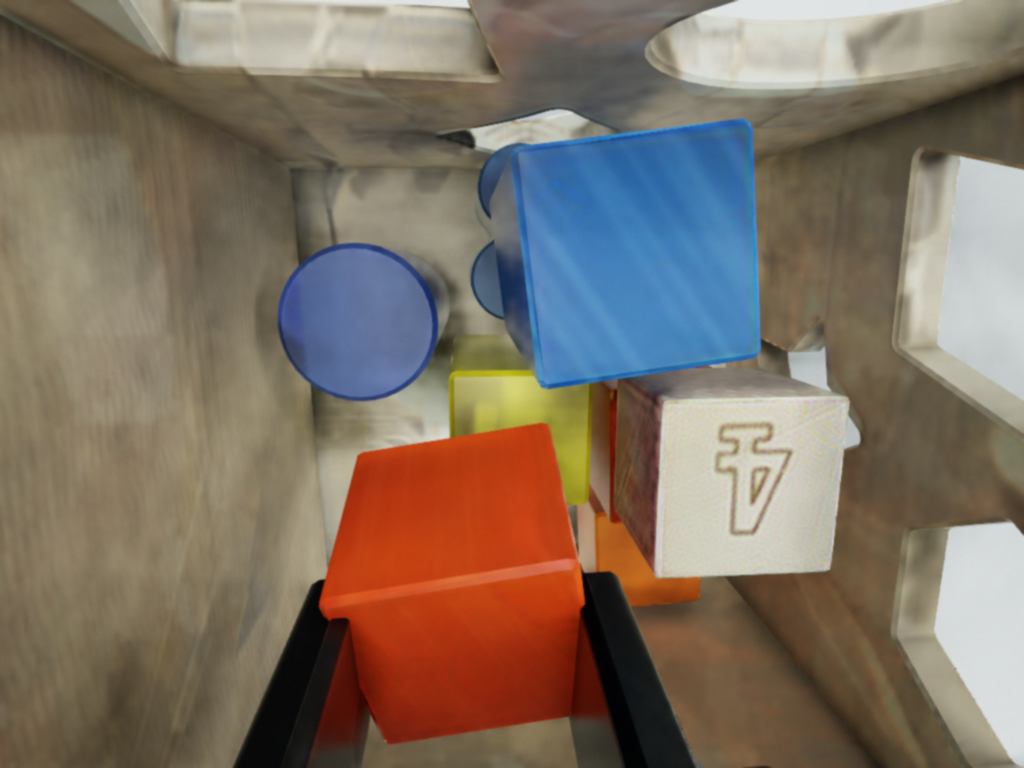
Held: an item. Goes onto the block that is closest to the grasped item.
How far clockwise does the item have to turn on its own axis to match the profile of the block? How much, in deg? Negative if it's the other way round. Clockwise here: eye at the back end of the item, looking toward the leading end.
+11

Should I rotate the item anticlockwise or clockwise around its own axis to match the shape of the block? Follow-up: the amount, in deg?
clockwise, 11 degrees

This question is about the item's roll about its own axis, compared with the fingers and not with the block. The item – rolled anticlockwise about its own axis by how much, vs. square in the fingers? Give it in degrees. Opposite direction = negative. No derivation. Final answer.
+10

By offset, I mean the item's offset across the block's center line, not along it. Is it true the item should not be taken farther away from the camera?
Yes

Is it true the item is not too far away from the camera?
No

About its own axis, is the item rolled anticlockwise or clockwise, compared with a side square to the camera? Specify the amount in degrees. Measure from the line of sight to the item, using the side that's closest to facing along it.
anticlockwise, 10 degrees

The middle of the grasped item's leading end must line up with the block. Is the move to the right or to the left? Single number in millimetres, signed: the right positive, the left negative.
+10.7

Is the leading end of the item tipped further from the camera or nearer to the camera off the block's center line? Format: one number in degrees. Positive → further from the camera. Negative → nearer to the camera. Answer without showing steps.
-18

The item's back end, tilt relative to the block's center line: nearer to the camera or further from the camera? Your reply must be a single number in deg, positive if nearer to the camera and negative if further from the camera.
-18
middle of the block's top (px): (521, 441)
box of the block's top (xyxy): [447, 370, 595, 510]
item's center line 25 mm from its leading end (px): (471, 648)
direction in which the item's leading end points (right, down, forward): [-0.07, -0.50, 0.86]
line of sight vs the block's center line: 18 degrees
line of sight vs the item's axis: 42 degrees
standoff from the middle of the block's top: 22.6 mm
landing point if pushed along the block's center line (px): (468, 459)
